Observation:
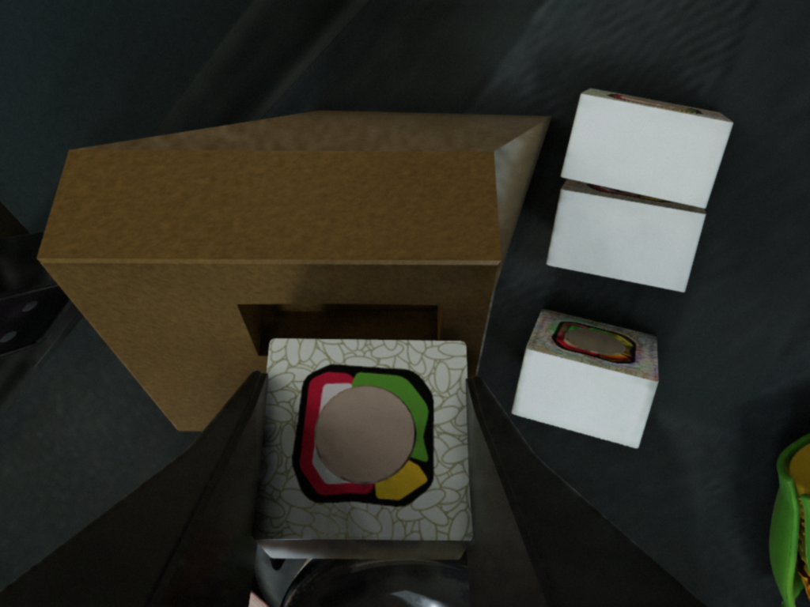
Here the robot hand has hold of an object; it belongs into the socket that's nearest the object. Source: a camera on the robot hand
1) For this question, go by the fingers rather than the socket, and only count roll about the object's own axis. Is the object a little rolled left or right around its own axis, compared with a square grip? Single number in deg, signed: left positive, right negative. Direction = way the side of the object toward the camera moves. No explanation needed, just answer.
1
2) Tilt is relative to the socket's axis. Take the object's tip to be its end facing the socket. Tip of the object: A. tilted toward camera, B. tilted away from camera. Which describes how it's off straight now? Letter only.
A
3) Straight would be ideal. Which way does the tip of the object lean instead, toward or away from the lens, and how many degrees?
Toward the lens, 2°
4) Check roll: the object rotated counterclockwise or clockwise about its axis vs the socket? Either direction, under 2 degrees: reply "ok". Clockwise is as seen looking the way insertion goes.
ok
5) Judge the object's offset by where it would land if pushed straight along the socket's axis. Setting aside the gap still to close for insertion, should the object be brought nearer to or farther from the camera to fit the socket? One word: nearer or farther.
nearer
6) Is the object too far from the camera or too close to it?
Too far from the camera, by 1.6 mm.
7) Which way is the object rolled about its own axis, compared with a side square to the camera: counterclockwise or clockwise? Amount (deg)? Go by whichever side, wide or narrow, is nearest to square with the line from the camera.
Counterclockwise, 2 degrees
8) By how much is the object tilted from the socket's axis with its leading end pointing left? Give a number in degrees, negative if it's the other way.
0
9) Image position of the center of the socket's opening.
(344, 332)
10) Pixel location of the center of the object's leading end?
(369, 361)
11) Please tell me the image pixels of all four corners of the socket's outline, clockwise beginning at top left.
(236, 303), (442, 304), (438, 357), (258, 356)
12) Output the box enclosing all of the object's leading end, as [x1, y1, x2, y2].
[269, 337, 466, 381]
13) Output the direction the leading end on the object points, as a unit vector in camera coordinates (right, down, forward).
[0.00, -0.89, 0.46]
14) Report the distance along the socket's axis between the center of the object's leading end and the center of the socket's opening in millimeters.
5.4 mm
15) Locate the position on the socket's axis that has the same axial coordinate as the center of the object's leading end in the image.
(342, 356)
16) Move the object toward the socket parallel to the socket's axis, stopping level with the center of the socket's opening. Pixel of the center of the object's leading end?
(370, 336)
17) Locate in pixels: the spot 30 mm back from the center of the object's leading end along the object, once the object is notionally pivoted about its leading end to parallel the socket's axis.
(364, 513)
